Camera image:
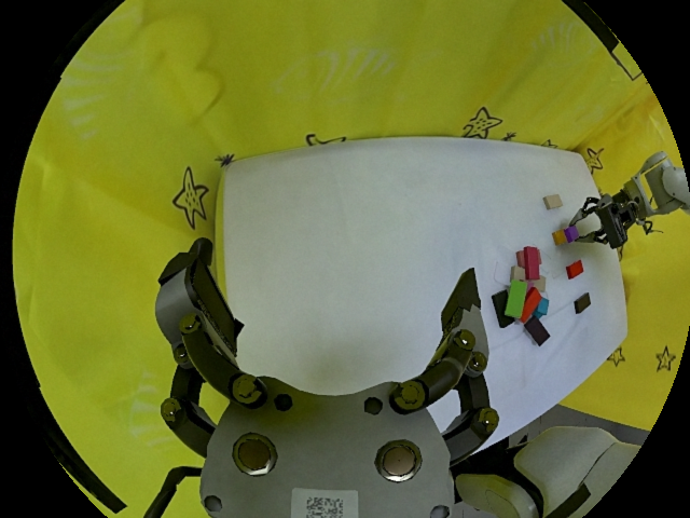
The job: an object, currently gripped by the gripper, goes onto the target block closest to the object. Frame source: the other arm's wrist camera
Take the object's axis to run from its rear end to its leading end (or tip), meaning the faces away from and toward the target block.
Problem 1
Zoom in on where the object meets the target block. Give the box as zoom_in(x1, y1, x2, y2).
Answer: zoom_in(500, 180, 610, 290)
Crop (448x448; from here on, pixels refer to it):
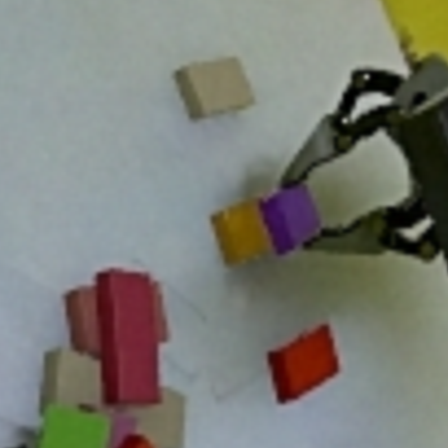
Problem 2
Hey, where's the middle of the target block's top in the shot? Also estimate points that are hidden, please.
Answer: [271, 219]
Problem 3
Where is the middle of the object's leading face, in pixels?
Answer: [282, 219]
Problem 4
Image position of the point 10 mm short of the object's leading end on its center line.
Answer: [296, 212]
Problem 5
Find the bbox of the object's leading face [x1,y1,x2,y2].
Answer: [255, 184, 305, 258]
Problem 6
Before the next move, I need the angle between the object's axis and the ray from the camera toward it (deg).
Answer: 70 degrees
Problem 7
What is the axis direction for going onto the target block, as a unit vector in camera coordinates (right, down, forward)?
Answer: [-0.03, 0.20, 0.98]
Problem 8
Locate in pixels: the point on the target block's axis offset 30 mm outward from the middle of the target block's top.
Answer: [310, 204]
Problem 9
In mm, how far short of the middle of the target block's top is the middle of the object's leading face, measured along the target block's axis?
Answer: Unclear from this far: roughly 0 to 60 mm. A closer look would settle it.
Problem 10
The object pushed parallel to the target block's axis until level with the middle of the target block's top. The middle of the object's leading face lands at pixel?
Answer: [257, 229]
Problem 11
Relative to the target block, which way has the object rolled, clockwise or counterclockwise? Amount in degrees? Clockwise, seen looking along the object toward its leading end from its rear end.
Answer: counterclockwise, 4 degrees
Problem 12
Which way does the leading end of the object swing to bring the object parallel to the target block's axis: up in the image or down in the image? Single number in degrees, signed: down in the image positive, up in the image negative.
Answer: -2
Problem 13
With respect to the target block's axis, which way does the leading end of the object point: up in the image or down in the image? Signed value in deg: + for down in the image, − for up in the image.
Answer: 2
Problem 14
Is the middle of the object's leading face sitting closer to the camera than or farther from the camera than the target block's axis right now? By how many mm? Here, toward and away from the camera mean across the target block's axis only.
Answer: Unclear from this view: somewhere between 26.0 mm closer and 5.0 mm closer. A closer look or another angle would help.
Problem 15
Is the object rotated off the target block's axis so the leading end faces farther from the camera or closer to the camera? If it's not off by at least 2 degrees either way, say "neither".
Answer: closer
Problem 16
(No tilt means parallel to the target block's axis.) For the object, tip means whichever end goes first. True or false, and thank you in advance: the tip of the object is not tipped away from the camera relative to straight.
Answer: True
